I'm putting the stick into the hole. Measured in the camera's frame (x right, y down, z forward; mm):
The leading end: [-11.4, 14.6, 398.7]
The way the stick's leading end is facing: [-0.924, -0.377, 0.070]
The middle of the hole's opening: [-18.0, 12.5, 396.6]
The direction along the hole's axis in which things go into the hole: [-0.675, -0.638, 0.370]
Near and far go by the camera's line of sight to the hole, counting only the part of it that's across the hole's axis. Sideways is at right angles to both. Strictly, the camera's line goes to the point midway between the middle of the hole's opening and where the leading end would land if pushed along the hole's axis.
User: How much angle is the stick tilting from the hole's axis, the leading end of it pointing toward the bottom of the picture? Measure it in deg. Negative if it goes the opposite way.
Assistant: 22
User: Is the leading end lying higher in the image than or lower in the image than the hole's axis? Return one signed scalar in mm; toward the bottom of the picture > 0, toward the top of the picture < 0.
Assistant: -3
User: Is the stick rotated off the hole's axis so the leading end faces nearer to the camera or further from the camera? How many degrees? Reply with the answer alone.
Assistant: Nearer, 16°
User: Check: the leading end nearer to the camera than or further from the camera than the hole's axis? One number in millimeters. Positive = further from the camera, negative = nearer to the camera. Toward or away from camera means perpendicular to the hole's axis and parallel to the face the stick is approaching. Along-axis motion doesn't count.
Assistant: 4
